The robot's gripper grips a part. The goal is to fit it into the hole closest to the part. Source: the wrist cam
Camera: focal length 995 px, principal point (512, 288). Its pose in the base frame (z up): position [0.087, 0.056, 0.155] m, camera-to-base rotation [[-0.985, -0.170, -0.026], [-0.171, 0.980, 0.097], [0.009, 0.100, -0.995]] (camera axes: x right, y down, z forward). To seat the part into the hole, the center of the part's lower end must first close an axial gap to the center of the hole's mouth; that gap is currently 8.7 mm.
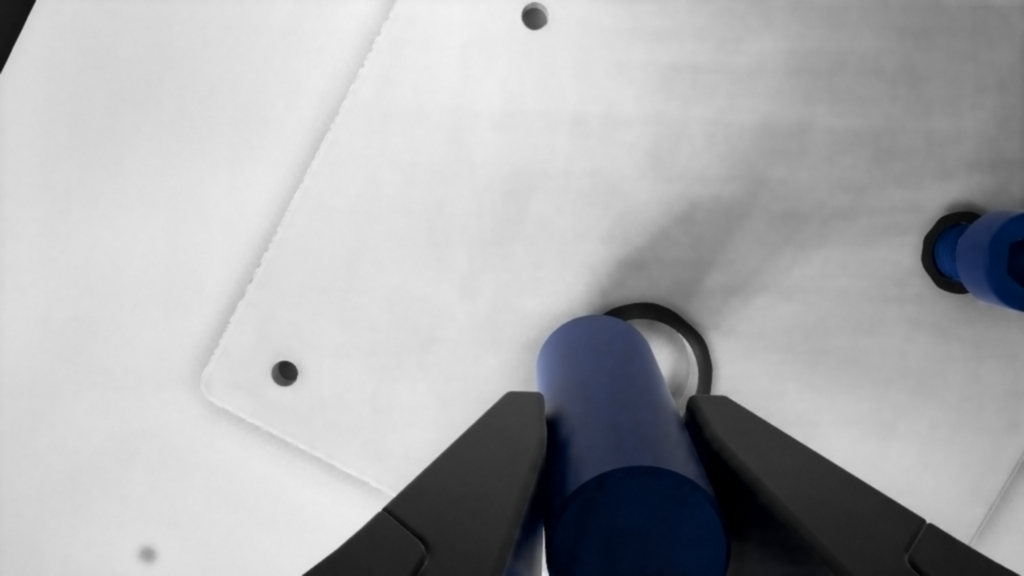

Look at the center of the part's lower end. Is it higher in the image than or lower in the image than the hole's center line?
higher

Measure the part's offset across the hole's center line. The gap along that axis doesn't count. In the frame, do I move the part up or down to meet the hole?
down

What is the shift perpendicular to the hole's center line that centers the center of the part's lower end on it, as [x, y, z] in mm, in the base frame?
[-7.6, 1.3, 0.0]

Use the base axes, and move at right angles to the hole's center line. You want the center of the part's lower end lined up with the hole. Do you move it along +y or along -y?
+y

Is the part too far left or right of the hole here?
left

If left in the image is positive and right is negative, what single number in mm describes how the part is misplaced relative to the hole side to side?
+7 mm

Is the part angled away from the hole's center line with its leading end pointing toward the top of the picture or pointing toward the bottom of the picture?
up

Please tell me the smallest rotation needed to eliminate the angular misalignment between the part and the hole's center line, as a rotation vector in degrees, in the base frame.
[8, 1, 0]

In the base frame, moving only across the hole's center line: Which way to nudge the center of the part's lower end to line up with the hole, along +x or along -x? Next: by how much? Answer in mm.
-x, 8 mm

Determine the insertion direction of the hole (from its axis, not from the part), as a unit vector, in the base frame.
[0.00, 0.00, -1.00]

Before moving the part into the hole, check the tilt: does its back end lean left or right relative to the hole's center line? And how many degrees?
left, 1 degree

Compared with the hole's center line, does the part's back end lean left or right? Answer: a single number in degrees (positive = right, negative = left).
-1
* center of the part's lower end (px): (595, 371)
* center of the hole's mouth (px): (640, 378)
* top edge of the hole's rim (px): (640, 318)
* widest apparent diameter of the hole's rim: 119 px
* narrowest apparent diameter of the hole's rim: 115 px
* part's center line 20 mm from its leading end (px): (608, 426)
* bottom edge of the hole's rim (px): (639, 436)
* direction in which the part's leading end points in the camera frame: [0.01, -0.24, 0.97]
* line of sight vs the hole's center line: 13 degrees
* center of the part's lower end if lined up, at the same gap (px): (648, 390)
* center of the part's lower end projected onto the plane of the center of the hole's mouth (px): (589, 360)
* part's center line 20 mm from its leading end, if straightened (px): (611, 403)
